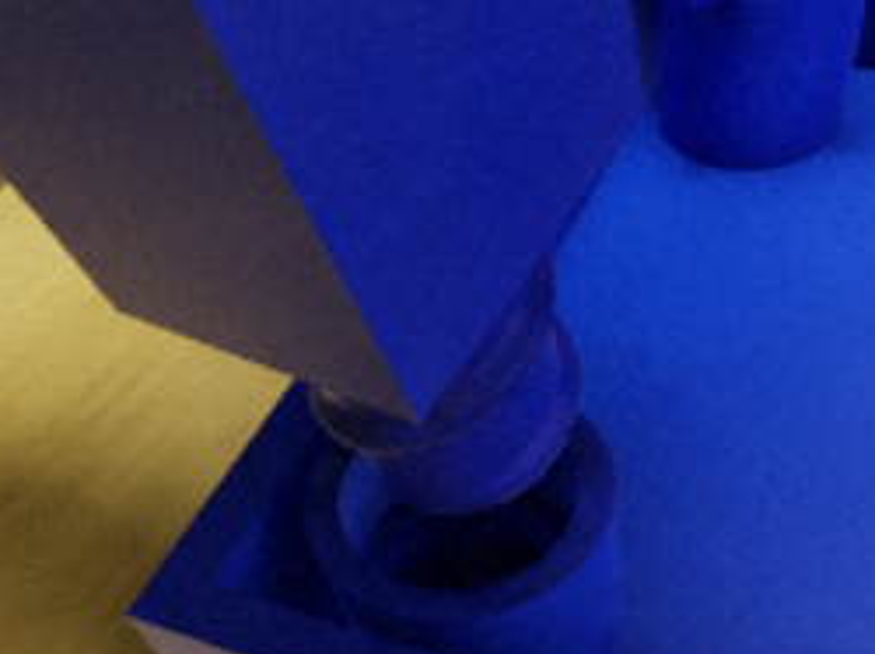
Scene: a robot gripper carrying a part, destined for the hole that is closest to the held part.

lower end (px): (472, 430)
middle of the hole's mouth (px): (458, 489)
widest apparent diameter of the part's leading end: 210 px
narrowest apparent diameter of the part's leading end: 163 px
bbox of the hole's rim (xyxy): [339, 400, 579, 590]
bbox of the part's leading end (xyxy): [373, 346, 574, 521]
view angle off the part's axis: 42.1 degrees
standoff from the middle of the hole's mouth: 6.1 mm
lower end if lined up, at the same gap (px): (448, 447)
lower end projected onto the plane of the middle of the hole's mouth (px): (480, 473)
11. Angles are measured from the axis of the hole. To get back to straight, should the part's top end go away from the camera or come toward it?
Away
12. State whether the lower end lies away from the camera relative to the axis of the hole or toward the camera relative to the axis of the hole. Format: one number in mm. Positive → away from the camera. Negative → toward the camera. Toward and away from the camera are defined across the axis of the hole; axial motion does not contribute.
1.5
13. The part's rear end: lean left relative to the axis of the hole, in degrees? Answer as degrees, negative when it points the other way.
9.5
